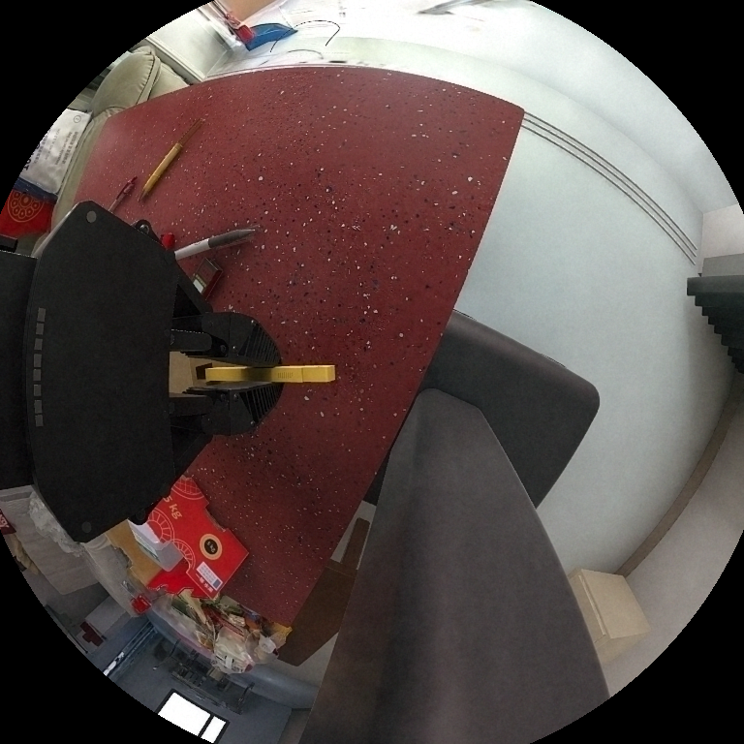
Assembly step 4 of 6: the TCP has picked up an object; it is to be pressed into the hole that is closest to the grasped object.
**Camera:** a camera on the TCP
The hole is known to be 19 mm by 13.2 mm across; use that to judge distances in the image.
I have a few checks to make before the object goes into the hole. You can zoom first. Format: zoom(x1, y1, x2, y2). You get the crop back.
zoom(180, 320, 280, 420)
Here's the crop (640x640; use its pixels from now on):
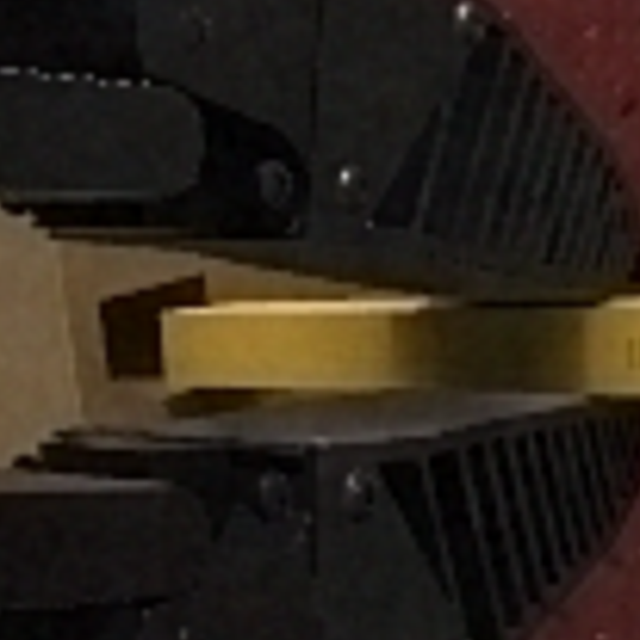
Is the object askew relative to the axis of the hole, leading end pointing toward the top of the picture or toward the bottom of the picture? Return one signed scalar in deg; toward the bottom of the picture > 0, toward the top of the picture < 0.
-1
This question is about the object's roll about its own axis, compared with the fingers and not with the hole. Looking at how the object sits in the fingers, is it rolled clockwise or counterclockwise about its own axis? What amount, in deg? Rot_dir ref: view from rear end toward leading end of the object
Counterclockwise, 7°
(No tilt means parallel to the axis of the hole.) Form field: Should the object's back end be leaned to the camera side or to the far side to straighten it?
The back end should be leaned 6° to the far side.
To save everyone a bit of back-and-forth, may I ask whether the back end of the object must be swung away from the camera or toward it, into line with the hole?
Away
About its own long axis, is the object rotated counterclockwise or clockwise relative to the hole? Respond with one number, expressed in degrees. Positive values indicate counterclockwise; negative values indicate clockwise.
-5
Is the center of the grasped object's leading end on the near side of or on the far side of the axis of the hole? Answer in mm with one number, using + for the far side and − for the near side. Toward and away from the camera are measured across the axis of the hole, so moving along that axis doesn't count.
6.3
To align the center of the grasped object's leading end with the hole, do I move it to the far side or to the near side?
Near side
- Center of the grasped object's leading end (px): (203, 343)
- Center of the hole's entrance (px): (160, 341)
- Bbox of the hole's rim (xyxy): [97, 273, 219, 413]
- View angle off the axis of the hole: 45°
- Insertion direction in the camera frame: [-0.98, 0.02, 0.18]
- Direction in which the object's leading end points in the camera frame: [-0.96, 0.00, 0.28]
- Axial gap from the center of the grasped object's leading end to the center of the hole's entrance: 1.4 mm
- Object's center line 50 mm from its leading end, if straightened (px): (539, 334)
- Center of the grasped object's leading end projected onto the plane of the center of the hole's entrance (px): (195, 343)
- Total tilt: 6°
